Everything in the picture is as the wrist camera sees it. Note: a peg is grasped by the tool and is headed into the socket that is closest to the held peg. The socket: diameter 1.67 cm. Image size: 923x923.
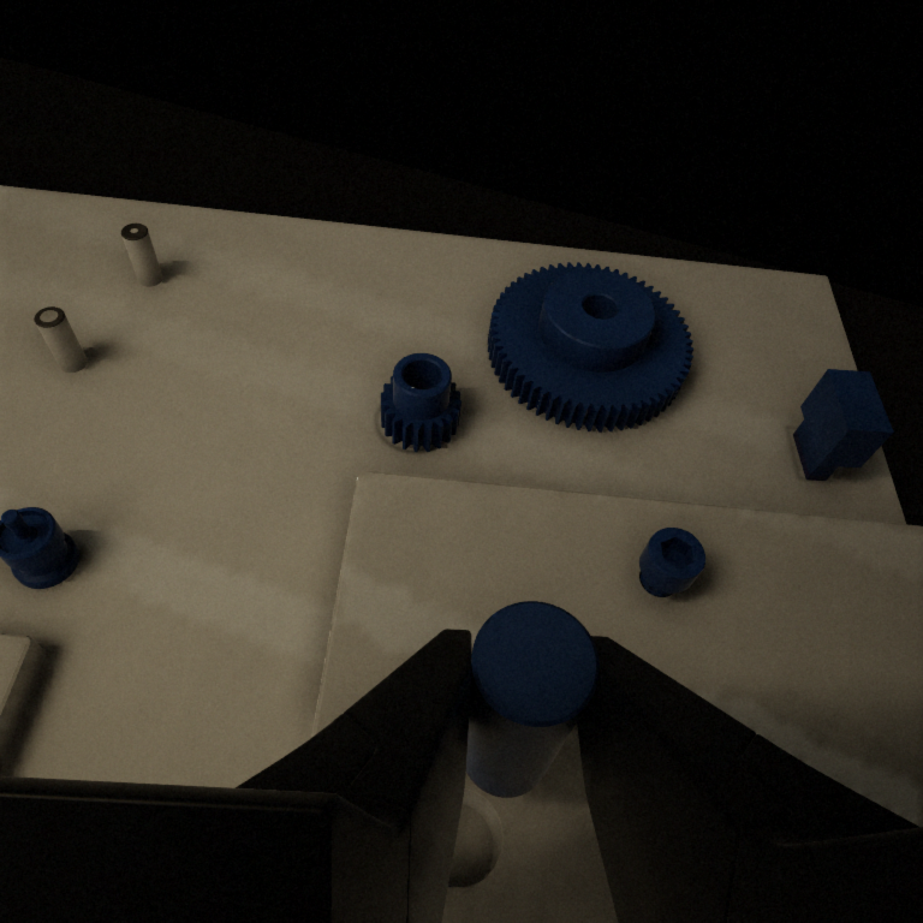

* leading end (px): (505, 750)
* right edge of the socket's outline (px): (502, 836)
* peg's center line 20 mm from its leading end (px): (515, 720)
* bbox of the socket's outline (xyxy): [414, 789, 501, 886]
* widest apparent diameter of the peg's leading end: 94 px
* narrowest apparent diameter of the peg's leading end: 88 px
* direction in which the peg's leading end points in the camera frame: [-0.03, 0.55, 0.83]

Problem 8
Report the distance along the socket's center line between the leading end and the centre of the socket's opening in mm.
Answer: Hard to tell when looking along the axis: roughly 11 to 28 mm. A look from the side would settle it.
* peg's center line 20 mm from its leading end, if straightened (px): (521, 719)

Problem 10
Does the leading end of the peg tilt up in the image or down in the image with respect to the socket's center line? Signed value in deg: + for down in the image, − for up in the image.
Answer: -1

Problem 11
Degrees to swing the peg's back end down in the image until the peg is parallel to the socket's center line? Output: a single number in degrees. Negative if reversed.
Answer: -1

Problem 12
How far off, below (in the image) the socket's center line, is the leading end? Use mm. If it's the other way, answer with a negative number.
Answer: -11.6

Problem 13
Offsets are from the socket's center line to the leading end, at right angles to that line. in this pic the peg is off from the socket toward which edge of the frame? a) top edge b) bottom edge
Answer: a
